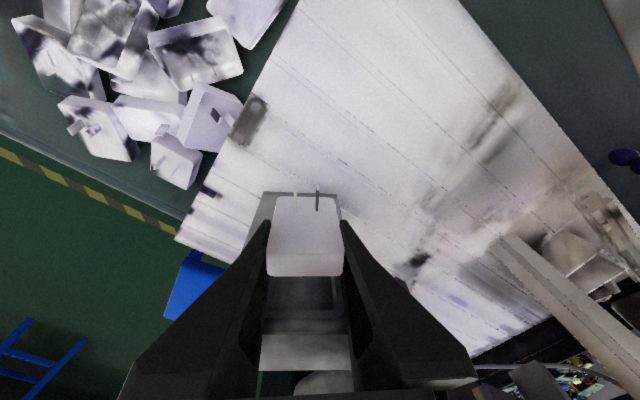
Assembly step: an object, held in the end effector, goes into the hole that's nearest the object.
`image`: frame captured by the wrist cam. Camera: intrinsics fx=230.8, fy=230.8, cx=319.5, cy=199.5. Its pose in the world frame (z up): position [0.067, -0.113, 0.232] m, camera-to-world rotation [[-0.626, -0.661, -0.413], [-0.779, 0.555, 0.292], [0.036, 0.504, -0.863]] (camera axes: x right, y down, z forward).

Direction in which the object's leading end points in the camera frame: [-0.06, 0.86, 0.51]

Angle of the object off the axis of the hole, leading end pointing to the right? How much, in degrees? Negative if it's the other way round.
+0.6

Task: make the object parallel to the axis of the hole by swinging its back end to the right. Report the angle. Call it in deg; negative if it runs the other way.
+0.6
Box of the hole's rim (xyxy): [256, 236, 338, 310]
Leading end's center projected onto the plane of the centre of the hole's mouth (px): x=304, y=264
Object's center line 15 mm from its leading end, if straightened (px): x=306, y=219

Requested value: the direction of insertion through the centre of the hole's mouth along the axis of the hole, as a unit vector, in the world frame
[-0.73, 0.68, 0.00]
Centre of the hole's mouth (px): x=300, y=267

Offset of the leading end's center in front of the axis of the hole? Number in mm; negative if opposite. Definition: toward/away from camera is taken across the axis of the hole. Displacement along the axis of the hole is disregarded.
-2.2

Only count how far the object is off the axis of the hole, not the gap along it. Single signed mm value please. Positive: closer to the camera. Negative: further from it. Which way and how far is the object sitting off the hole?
-2.2

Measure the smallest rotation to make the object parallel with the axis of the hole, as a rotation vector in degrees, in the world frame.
[0, 0, -1]
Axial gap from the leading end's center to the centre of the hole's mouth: 19.6 mm
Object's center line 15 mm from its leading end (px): x=305, y=219
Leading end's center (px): x=305, y=240
